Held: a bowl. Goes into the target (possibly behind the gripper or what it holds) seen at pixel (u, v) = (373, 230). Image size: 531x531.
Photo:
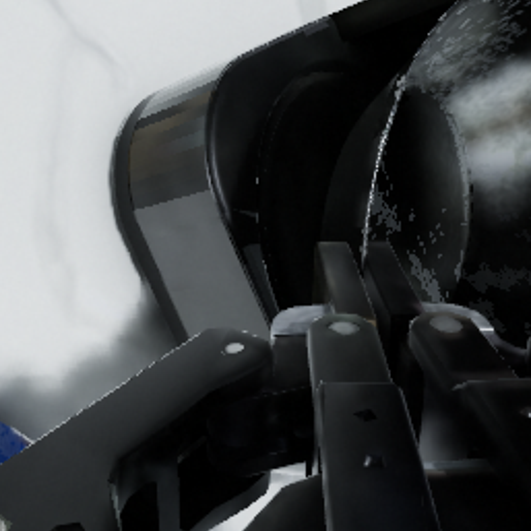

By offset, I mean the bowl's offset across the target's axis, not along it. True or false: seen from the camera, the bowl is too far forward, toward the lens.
True
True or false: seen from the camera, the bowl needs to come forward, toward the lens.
False
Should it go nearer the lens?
No
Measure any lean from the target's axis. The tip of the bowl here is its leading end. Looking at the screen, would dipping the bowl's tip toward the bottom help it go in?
Yes
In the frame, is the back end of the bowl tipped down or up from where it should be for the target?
down
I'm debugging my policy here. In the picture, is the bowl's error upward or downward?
Downward
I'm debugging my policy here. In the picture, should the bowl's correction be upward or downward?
Upward
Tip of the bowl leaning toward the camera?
No
